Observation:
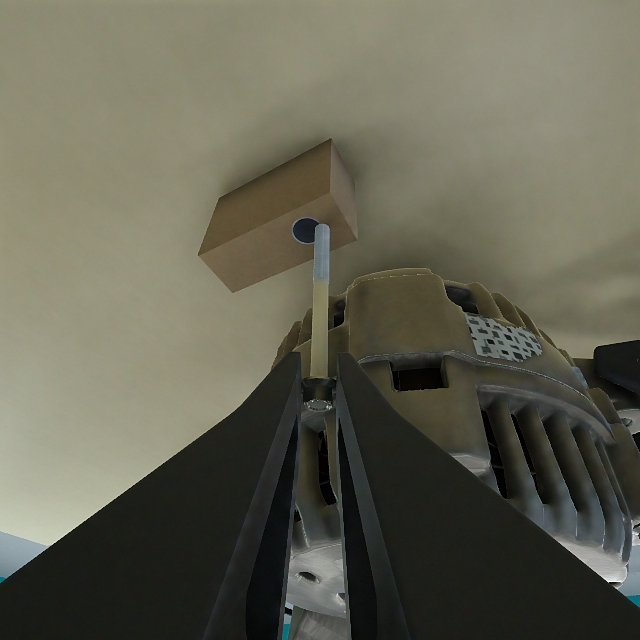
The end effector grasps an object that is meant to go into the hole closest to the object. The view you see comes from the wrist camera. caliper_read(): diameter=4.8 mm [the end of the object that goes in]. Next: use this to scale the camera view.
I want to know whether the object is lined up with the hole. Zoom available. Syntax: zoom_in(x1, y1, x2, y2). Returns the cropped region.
zoom_in(250, 160, 380, 290)
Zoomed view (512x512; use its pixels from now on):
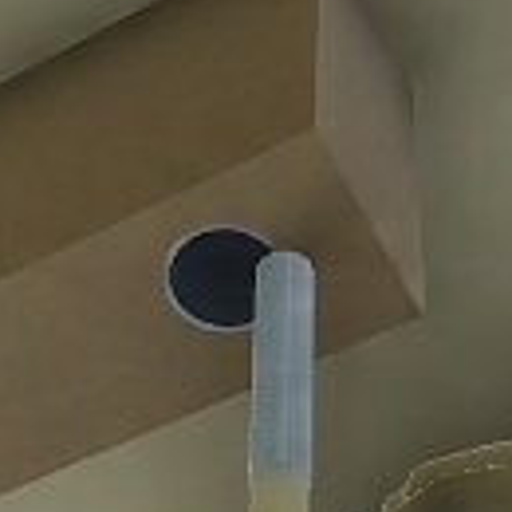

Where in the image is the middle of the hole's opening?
[226, 279]

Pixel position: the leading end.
[284, 267]

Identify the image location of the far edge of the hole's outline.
[224, 327]

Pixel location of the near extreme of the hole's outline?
[228, 229]

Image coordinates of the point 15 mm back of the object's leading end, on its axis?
[281, 395]

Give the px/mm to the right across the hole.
11.8

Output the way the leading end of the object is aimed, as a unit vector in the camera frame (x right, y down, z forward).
[0.02, -0.79, 0.61]

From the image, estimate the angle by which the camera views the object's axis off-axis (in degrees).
41

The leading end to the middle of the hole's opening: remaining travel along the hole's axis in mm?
1.4 mm

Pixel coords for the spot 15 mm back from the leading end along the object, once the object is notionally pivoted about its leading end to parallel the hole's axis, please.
[280, 377]

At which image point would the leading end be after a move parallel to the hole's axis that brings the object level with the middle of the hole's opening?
[285, 258]

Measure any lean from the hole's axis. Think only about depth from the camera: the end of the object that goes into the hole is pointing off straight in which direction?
Toward the camera

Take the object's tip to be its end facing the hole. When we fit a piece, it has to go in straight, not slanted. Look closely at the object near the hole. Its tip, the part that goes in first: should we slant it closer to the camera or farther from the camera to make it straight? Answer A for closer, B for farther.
B

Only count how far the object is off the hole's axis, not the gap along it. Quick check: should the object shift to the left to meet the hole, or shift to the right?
It should shift to the left.

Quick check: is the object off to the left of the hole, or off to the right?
It's off to the right.

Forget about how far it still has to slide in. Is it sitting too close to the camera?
Yes

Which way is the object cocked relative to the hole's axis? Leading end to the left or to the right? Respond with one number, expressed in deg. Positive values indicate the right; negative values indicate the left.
-1

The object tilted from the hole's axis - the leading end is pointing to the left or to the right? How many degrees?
1° left
